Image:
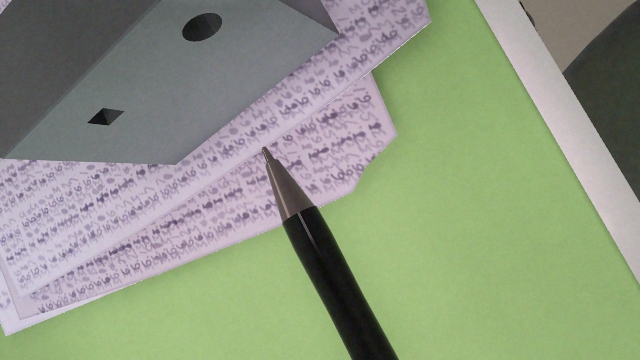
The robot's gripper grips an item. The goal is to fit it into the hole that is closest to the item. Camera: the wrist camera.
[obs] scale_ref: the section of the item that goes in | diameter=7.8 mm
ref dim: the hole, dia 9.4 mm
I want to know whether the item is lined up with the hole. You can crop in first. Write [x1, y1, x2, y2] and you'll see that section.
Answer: [80, 0, 430, 350]
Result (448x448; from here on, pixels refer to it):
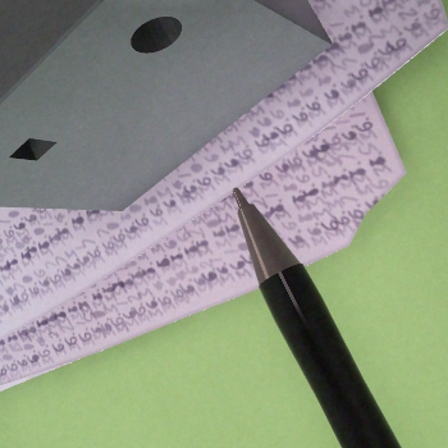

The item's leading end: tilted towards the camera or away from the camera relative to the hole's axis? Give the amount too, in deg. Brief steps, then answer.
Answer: If it were straight, the item would be seen about 70° from end-on
It's seen about 73° from end-on
Its rear end leans 73 - 70 = 3° away from the camera, so its leading end points towards the camera
Final answer: 3° towards

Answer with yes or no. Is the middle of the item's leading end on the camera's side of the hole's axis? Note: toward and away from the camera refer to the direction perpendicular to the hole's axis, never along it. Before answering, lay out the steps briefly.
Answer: Leading end at (234, 187), hole at (156, 35)
Gap along the axis ≈ 32.0 mm
Pushed straight in, it lands at (154, 28)
Its miss has a component of 7.3 px towards the camera
Scale that way ≈ 3.44 px/mm
Offset = 7.3 / 3.44 = 2.1 mm
Final answer: Yes

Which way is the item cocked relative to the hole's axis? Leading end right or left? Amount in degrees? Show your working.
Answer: Leading end at (234, 187)
30 mm back along its center line: (323, 357)
If it were straight, that would be at (320, 358)
The difference has a component of 3.8 px right
At about 6.71 px/mm, that's 3.8 / 6.71 = 0.6 mm
Its rear end leans asin(0.6 / 30) = 1° that way, so its leading end points left
Final answer: 1° left
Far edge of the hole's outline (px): (163, 49)
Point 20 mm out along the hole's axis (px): (204, 130)
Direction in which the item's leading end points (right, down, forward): [-0.47, -0.86, 0.19]
